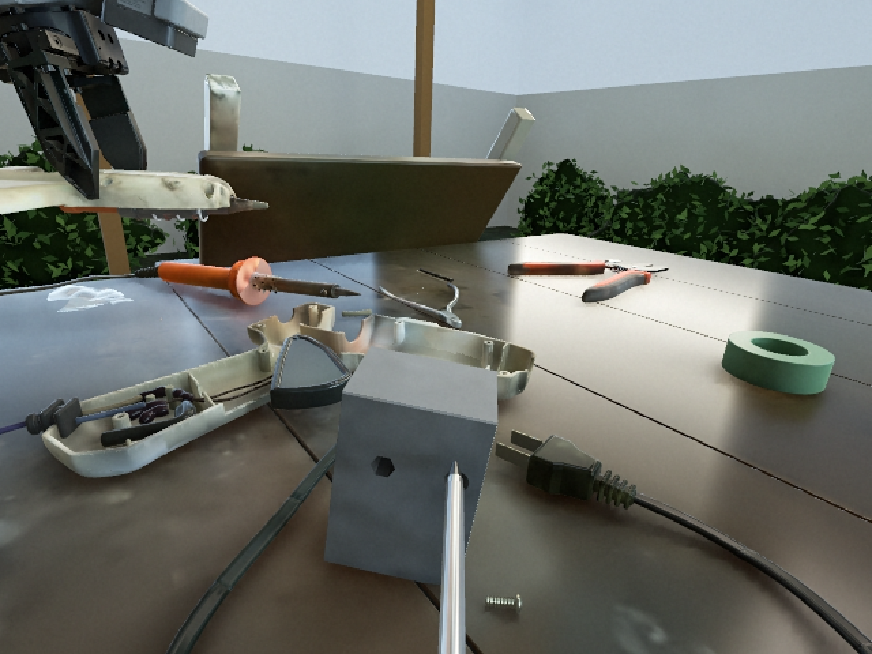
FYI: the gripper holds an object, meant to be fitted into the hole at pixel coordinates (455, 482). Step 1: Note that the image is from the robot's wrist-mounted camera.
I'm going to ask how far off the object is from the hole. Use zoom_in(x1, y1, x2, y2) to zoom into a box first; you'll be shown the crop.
zoom_in(370, 400, 520, 550)
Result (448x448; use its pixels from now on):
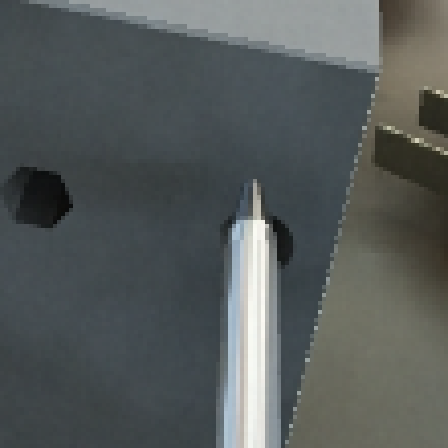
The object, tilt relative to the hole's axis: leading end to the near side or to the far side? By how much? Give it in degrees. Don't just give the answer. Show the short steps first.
If it were straight, the object would be seen about 36° from end-on
It's seen about 37° from end-on
Its tail end leans 37 - 36 = 1° to the far side, so its leading end points to the near side
Answer: near side, 1°
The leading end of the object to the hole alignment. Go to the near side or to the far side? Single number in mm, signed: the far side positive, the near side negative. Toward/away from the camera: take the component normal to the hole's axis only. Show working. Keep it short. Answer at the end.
Leading end at (251,184), hole at (254,244)
Gap along the axis ≈ 2.5 mm
Pushed straight in, it lands at (254,166)
Its miss has a component of 76.5 px to the near side
Scale that way ≈ 9.61 px/mm
Offset = 76.5 / 9.61 = 8.0 mm
Answer: +8.0
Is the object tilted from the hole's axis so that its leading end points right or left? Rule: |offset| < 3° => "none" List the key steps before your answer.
Leading end at (251,184)
20 mm back along its center line: (250,356)
If it were straight, that would be at (231,351)
The difference has a component of 18.9 px right
At about 14.0 px/mm, that's 18.9 / 14.0 = 1.3 mm
Its tail end leans asin(1.3 / 20) = 4° that way, so its leading end points left
Answer: left
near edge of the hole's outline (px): (258,211)
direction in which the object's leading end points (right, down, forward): [0.04, -0.36, 0.93]
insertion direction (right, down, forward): [0.11, -0.34, 0.94]
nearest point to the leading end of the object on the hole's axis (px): (252,262)
